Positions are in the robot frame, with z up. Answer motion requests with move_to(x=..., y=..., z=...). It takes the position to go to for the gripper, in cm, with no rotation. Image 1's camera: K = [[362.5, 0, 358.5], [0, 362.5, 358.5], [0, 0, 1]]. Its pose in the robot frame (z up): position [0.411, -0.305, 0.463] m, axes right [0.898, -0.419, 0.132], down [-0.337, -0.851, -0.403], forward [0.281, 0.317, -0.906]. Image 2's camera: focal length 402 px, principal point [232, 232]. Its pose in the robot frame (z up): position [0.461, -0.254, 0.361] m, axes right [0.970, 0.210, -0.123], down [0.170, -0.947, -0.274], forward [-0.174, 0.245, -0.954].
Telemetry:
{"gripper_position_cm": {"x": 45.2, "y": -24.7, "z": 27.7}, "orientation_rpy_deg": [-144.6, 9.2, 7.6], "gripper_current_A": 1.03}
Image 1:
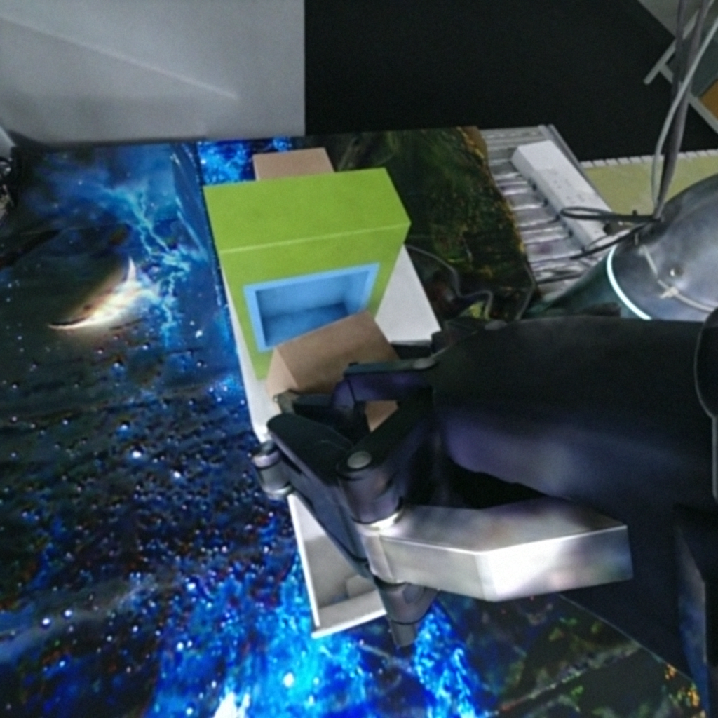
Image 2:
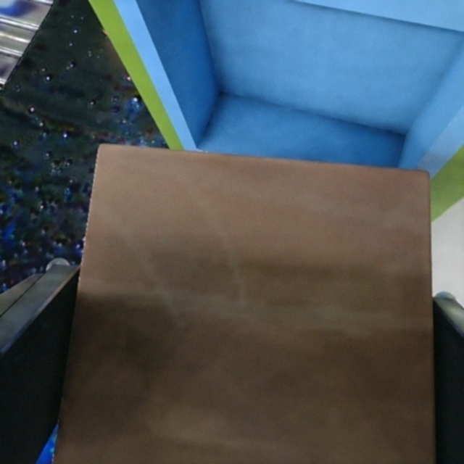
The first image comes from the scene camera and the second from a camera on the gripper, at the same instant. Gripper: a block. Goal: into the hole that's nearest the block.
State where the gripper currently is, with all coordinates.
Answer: {"x": 45.2, "y": -24.7, "z": 27.7}
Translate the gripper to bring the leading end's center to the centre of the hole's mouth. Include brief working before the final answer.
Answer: Now at {"x": 45.2, "y": -24.7, "z": 27.7}
Move by {"x": 0.7, "y": 1.7, "z": 1.2}
x: 45.2 + 0.7 = 45.9
y: -24.7 + 1.7 = -23.0
z: 27.7 + 1.2 = 28.9
Answer: move_to(x=45.9, y=-23.0, z=28.9)
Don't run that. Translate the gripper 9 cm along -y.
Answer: move_to(x=45.2, y=-33.7, z=27.7)
